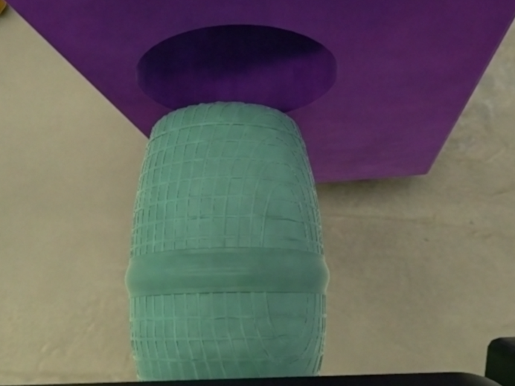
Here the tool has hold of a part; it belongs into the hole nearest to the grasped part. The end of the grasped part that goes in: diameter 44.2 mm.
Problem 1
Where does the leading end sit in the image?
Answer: (225,124)
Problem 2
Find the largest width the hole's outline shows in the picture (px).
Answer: 203 px
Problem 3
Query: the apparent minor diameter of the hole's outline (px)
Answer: 95 px
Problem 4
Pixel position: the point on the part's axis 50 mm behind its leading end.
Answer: (228,333)
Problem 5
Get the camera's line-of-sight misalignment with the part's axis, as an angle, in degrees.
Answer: 69°
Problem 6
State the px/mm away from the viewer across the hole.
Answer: 1.9
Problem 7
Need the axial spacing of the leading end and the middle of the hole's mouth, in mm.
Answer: 8.6 mm
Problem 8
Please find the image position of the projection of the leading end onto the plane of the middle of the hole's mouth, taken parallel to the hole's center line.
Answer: (225,92)
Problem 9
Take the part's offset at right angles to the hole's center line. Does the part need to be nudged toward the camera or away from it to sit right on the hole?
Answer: Toward it
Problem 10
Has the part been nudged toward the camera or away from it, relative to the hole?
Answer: Away from it
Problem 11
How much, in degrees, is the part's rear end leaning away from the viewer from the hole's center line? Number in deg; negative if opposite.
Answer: 1
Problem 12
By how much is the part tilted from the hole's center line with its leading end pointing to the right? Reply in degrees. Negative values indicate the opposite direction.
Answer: 0
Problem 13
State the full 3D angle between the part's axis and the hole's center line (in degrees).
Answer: 1°
